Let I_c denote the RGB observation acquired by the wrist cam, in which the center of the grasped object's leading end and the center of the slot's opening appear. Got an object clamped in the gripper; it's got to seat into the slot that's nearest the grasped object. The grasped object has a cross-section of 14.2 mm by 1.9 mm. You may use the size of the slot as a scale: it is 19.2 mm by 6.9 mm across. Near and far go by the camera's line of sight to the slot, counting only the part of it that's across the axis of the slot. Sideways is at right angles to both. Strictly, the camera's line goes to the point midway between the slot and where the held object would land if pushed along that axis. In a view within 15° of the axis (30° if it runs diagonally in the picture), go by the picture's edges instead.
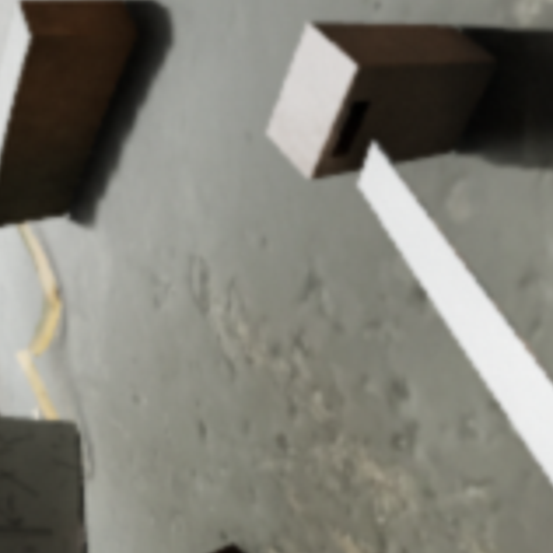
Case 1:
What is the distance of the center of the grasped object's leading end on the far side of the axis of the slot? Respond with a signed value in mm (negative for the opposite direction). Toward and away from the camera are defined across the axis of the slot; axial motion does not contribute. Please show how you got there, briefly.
Leading end at [368, 163], slot at [350, 129]
Gap along the axis ≈ 8.5 mm
Pushed straight in, it lands at [349, 145]
Its miss has a component of 10.9 px farther from the camera
Scale that way ≈ 1.91 px/mm
Offset = 10.9 / 1.91 = 5.7 mm
So: 5.7
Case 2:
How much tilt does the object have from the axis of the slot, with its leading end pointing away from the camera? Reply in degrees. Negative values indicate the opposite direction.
24
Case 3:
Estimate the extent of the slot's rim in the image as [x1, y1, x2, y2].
[329, 99, 371, 157]
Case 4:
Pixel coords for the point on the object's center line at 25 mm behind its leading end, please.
[401, 212]
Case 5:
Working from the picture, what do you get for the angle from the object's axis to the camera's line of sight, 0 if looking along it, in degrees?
37
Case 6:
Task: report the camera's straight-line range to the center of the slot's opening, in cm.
20.0 cm
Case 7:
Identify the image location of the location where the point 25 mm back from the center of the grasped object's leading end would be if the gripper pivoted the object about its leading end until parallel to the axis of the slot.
[427, 221]
